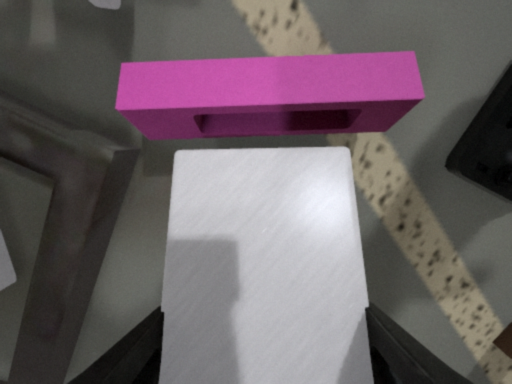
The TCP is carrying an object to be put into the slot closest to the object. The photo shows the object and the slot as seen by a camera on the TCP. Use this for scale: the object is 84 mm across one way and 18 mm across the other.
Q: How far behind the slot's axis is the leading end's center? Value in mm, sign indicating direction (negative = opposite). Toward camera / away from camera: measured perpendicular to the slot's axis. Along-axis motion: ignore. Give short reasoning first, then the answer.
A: Leading end at [261, 153], slot at [276, 122]
Gap along the axis ≈ 18.6 mm
Pushed straight in, it lands at [260, 121]
Its miss has a component of 2.2 px toward the viewer
Scale that way ≈ 1.01 px/mm
Offset = 2.2 / 1.01 = 2.2 mm
Answer: -2.2
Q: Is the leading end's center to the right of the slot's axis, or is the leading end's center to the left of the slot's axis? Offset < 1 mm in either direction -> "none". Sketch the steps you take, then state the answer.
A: Leading end at [261, 153], slot at [276, 122]
Gap along the axis ≈ 18.6 mm
Pushed straight in, it lands at [260, 121]
Its miss has a component of 15.8 px to the left
Scale that way ≈ 1.88 px/mm
Offset = 15.8 / 1.88 = 8.4 mm
Answer: Left
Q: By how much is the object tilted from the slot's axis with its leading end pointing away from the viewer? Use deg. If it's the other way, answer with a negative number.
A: 1
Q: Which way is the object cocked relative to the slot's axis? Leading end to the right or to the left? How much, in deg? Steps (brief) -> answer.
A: Leading end at [261, 153]
50 mm back along its center line: [262, 255]
If it were straight, that would be at [264, 255]
The difference has a component of 1.7 px to the left
At about 2.19 px/mm, that's 1.7 / 2.19 = 0.8 mm
Its rear end leans asin(0.8 / 50) = 1° that way, so its leading end points to the right
Answer: 1° right
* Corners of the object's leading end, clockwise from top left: [174, 148], [350, 144], [337, 158], [186, 161]
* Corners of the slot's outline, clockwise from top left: [191, 114], [364, 108], [348, 128], [201, 133]
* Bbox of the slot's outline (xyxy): [191, 108, 364, 133]
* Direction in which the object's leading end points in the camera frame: [-0.01, -0.97, 0.24]
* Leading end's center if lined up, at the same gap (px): [277, 154]
